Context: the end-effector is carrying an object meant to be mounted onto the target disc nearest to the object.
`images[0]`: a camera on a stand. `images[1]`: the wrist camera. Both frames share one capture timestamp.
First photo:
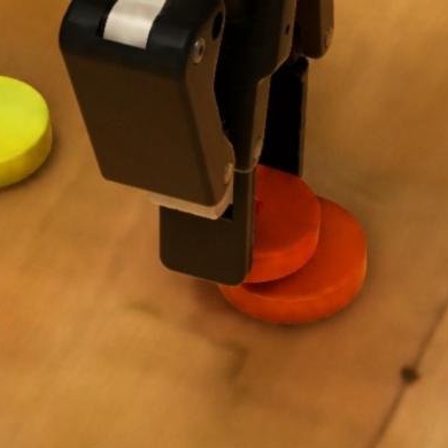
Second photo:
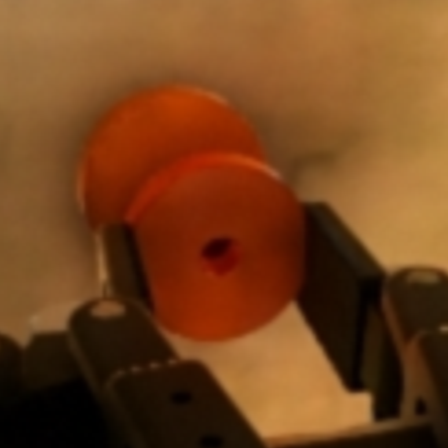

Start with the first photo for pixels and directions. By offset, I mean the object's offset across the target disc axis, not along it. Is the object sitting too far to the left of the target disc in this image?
Yes
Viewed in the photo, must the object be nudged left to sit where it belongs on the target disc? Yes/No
No
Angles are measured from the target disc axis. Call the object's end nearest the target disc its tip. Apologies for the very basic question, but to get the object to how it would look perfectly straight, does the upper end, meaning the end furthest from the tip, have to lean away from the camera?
No
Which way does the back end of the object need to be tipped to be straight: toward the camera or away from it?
The back end needs to be tipped toward the camera.
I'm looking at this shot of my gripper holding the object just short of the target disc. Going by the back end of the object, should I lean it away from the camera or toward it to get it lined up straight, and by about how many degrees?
Toward the camera, 4°
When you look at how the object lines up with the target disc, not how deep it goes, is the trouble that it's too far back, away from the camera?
No
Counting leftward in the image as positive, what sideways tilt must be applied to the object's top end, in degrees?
6°
